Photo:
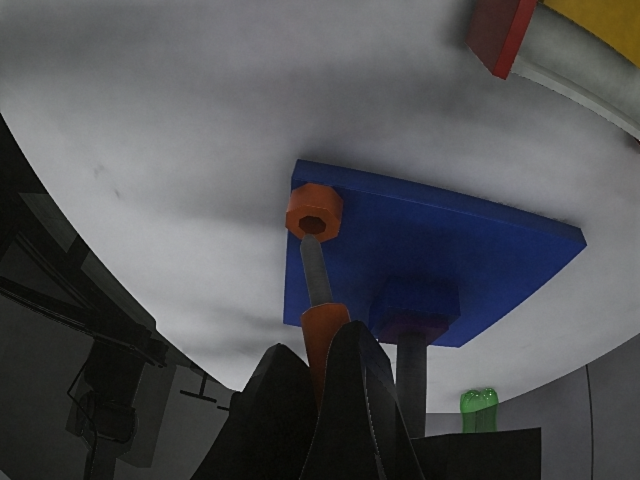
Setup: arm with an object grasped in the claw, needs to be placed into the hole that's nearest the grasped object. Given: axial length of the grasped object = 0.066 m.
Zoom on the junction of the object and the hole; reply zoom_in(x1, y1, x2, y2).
zoom_in(210, 150, 360, 300)
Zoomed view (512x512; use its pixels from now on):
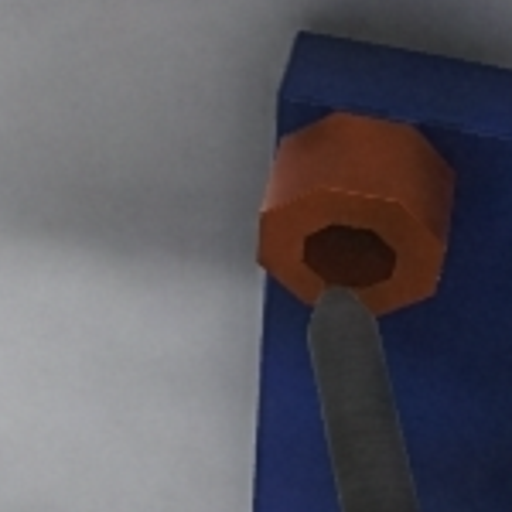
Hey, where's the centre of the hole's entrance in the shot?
[349, 257]
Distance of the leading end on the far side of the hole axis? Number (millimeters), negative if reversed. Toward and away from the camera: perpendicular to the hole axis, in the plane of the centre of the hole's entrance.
-3
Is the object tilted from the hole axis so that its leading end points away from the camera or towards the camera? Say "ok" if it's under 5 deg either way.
ok
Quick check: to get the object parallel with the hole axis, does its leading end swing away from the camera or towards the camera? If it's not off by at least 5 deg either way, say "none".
none
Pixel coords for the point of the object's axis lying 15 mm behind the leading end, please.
[362, 425]
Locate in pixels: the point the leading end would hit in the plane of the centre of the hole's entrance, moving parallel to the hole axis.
[346, 239]
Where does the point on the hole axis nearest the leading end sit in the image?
[338, 311]
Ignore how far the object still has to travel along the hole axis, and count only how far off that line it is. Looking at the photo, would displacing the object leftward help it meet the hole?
No
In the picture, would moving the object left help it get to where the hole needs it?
No
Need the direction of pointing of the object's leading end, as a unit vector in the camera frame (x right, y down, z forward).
[-0.19, -0.83, 0.52]
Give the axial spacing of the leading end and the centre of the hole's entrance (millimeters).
7
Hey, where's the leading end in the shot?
[334, 294]
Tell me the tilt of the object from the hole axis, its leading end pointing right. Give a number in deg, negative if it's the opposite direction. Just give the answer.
-19
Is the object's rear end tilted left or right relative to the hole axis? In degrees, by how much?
19 deg right
